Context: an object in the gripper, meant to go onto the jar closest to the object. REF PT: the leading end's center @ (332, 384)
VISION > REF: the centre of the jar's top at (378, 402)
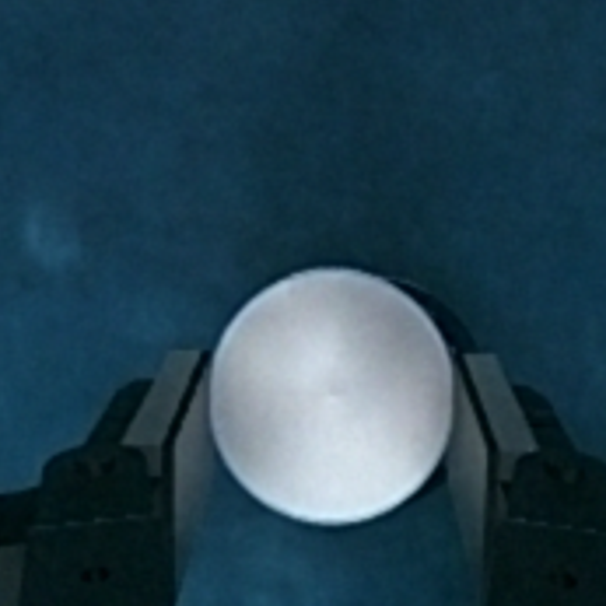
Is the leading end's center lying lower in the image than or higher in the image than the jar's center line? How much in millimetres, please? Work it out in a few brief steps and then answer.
Leading end at (332, 384), jar at (378, 402)
Gap along the axis ≈ 3.4 mm
Pushed straight on, it lands at (332, 381)
Its miss has a component of 20.4 px toward the top of the picture
Scale that way ≈ 5.78 px/mm
Offset = 20.4 / 5.78 = 3.5 mm
Answer: 3.5 mm higher
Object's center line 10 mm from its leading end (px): (332, 393)
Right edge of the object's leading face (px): (448, 384)
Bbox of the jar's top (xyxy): [277, 299, 480, 506]
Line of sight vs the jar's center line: 10°
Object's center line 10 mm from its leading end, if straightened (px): (331, 394)
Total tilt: 1°
